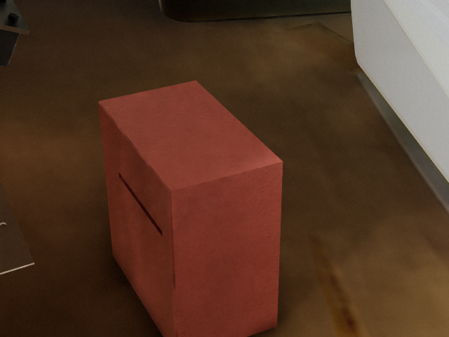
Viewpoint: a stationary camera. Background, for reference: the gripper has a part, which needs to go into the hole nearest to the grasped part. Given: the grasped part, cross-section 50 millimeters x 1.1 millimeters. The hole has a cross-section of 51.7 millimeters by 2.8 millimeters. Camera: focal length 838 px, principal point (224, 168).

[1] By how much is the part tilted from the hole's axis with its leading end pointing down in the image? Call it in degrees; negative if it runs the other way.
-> -1

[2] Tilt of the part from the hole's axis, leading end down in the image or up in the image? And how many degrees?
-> Up, 1°

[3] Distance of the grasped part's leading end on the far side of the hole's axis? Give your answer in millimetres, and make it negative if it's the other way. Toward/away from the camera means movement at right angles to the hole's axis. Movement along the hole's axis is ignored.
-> +40.2

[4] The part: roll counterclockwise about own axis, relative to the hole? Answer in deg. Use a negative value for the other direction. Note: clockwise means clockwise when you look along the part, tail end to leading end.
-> -17
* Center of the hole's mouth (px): (139, 202)
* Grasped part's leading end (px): (17, 221)
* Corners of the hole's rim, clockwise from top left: (118, 172), (162, 231), (162, 237), (119, 177)
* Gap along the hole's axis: 46.8 mm
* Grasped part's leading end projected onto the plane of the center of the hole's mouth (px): (114, 196)
